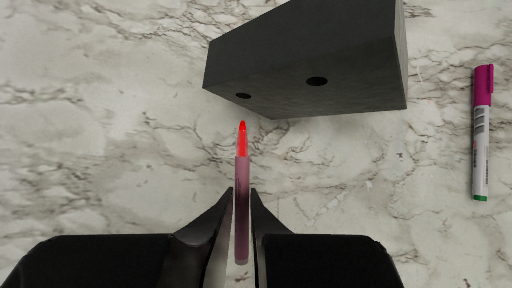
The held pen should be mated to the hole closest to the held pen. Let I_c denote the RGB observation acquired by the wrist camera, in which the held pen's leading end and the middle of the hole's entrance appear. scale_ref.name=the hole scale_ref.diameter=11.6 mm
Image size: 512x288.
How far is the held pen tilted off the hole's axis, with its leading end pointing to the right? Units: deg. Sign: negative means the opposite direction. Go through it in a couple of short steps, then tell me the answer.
Leading end at (242,120)
50 mm back along its center line: (242,188)
If it were straight, that would be at (233,190)
The difference has a component of 8.9 px to the right
At about 1.41 px/mm, that's 8.9 / 1.41 = 6.3 mm
Its tail end leans asin(6.3 / 50) = 7° that way, so its leading end points to the left
So: -7

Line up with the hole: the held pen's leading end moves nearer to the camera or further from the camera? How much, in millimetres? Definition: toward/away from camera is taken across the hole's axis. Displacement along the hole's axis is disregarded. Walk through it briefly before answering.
Leading end at (242,120), hole at (243,95)
Gap along the axis ≈ 18.1 mm
Pushed straight in, it lands at (245,96)
Its miss has a component of 0.0 px further from the camera
Scale that way ≈ 0.48 px/mm
Offset = 0.0 / 0.48 = 0.0 mm
So: 0.0 mm

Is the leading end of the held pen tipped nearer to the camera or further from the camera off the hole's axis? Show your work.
If it were straight, the held pen would be seen about 77° from end-on
It's seen about 86° from end-on
Its tail end leans 86 - 77 = 9° further from the camera, so its leading end points nearer to the camera
So: Nearer

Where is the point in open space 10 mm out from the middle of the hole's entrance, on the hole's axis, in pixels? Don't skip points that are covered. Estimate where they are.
(241,109)

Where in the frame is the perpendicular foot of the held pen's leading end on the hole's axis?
(240,119)

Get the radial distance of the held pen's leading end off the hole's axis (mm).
1.8 mm
